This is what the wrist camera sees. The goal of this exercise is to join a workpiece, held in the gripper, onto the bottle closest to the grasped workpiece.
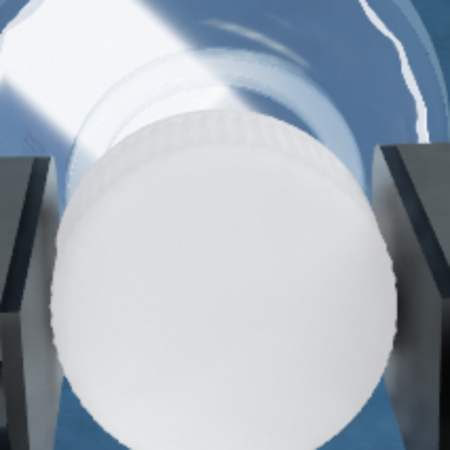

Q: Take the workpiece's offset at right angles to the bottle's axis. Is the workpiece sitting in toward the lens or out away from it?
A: out
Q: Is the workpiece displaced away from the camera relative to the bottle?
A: Yes
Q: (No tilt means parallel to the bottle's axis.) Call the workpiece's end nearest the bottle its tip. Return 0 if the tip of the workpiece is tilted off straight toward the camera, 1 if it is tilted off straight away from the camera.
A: 1
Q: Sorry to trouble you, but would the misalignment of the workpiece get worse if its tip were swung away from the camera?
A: Yes
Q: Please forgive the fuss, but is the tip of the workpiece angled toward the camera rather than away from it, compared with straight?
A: No
